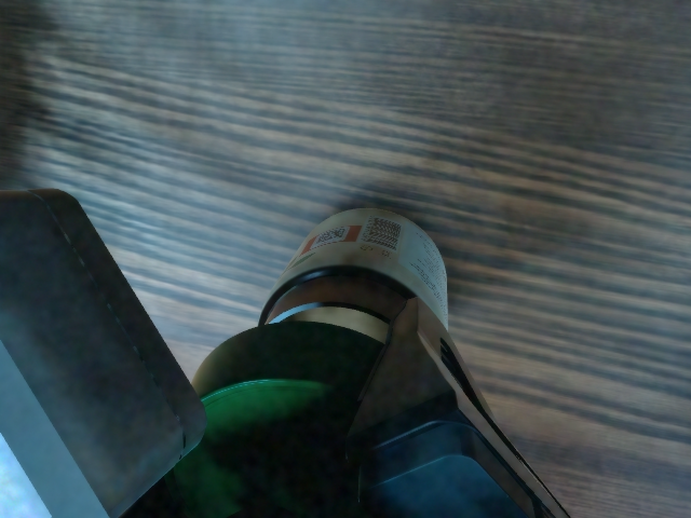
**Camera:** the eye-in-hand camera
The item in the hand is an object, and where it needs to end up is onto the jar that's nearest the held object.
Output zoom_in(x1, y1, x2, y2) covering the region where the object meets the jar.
zoom_in(80, 108, 490, 518)
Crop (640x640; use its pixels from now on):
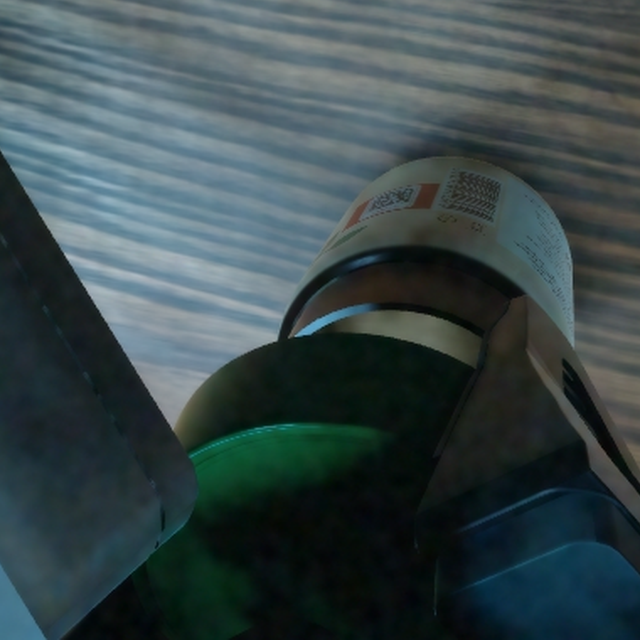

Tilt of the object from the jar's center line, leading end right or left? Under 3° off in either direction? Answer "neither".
left

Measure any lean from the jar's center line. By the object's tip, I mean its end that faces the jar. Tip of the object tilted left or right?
Left

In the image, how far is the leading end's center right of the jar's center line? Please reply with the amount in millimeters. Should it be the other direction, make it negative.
-3.4

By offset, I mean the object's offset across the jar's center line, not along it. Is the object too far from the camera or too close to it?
Too close to the camera, by 6.4 mm.

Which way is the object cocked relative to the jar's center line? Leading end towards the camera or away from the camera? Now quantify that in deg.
4° towards

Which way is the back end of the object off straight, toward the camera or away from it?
Away from the camera, by 4°.
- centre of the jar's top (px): (402, 434)
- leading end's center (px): (363, 495)
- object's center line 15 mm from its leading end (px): (348, 565)
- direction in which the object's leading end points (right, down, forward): [0.11, -0.48, 0.87]
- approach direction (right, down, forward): [0.17, -0.39, 0.91]
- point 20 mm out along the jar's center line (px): (382, 499)
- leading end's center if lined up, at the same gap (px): (373, 529)
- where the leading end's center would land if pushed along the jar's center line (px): (394, 403)
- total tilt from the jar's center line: 7°
